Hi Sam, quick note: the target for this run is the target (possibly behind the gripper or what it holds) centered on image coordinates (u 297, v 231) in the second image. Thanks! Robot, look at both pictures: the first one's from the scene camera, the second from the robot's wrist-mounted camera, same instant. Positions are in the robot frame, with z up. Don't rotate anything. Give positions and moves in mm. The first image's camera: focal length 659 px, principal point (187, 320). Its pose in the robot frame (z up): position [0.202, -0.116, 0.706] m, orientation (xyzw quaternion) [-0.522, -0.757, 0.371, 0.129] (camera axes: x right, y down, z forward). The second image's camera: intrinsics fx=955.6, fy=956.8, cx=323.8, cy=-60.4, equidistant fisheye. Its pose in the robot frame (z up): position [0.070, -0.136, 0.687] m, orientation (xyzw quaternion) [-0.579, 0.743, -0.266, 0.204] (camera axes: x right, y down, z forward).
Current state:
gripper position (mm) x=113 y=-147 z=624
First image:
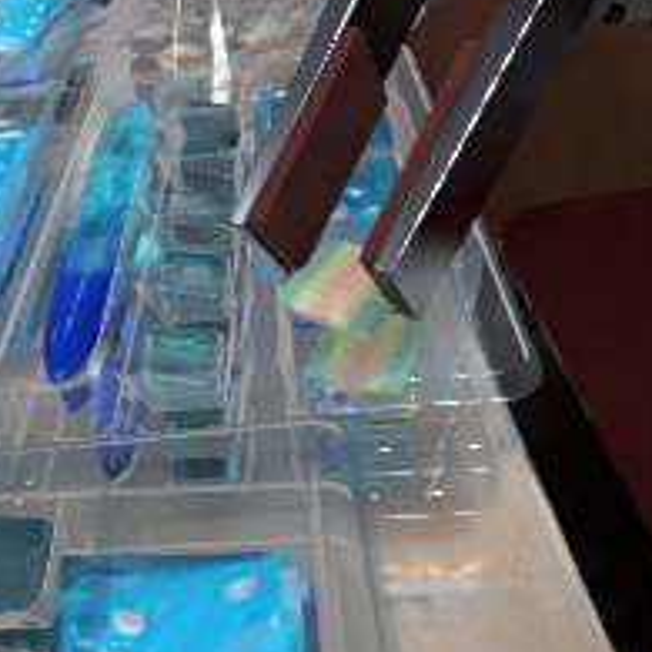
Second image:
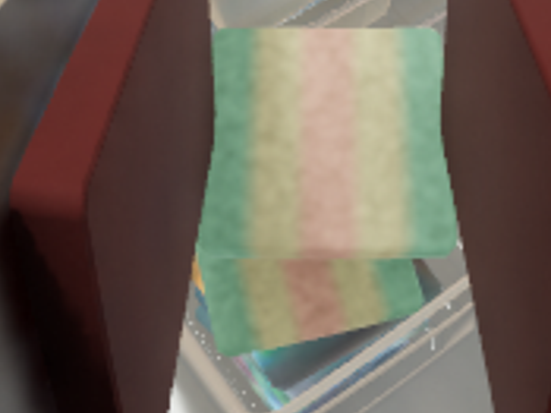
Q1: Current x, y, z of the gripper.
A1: x=113 y=-147 z=624

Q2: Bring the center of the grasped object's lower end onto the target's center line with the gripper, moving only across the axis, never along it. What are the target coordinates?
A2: x=112 y=-144 z=624
